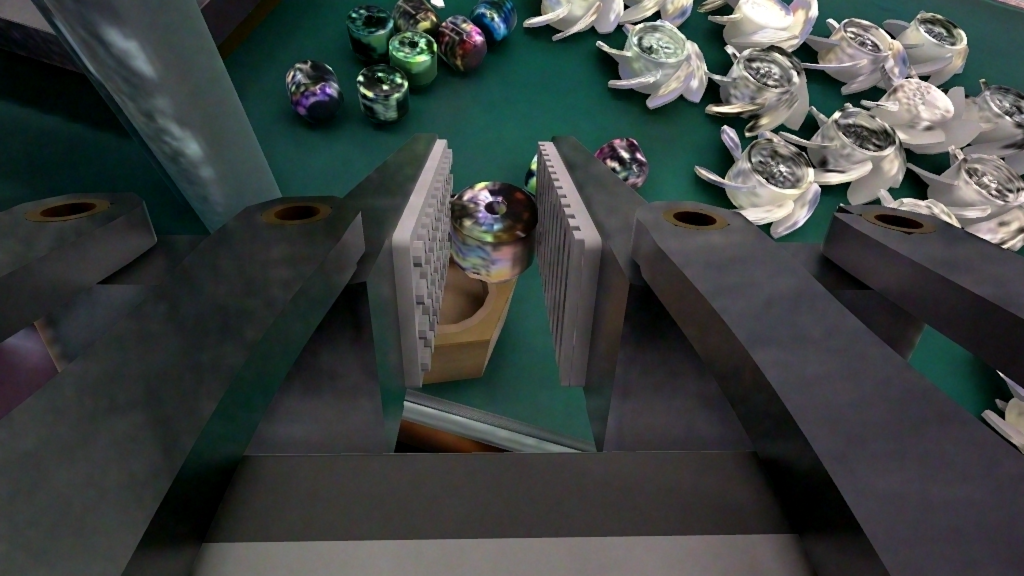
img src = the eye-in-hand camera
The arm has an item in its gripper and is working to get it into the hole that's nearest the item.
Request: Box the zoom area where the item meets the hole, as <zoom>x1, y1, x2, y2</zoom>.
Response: <zoom>350, 190, 640, 480</zoom>
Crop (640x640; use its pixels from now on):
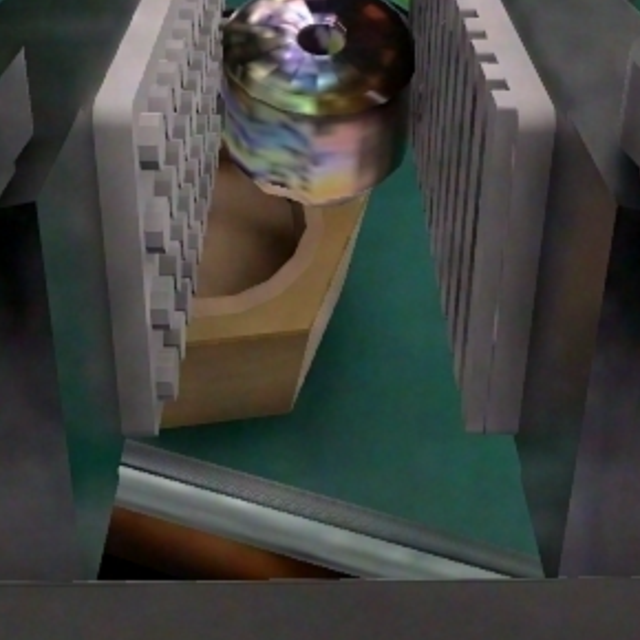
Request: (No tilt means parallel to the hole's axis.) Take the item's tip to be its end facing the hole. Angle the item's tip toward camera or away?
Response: away
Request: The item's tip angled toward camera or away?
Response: toward
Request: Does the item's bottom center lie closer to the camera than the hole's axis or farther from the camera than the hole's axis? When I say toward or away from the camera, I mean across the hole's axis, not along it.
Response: closer
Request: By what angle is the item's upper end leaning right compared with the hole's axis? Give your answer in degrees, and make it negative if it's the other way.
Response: -4
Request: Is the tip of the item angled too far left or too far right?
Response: Too far right
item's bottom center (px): [314, 161]
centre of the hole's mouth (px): [205, 203]
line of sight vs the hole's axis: 28 degrees
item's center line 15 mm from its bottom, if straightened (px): [330, 78]
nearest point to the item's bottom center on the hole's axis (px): [206, 112]
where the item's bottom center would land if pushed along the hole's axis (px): [298, 247]
